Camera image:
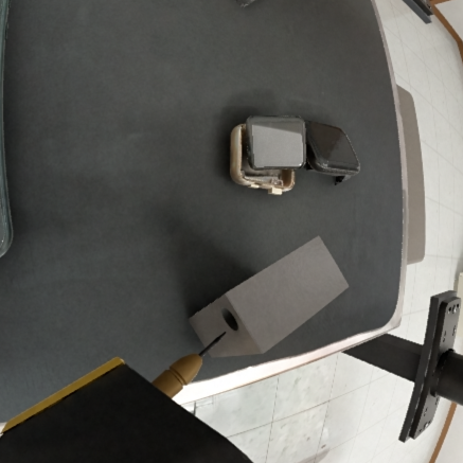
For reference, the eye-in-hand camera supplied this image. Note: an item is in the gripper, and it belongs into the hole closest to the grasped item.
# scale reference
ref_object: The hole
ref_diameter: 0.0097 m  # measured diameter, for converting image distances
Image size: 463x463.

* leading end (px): [225, 332]
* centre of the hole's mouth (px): [229, 319]
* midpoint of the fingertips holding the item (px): [124, 416]
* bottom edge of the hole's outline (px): [237, 330]
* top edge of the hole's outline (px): [222, 307]
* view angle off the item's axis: 67°
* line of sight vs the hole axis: 70°
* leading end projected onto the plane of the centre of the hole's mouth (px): [232, 327]
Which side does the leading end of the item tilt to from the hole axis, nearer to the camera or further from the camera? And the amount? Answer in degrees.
5° further
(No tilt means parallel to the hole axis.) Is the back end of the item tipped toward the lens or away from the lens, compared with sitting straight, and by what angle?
Toward the lens, 5°
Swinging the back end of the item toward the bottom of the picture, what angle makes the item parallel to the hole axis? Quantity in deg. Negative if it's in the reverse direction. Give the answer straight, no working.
-9
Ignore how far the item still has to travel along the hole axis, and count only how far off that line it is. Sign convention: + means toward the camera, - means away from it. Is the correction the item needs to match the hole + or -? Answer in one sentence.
The correction is +.
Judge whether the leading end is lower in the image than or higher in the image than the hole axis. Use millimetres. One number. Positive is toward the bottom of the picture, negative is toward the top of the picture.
3.0
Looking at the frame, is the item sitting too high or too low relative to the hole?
Too low
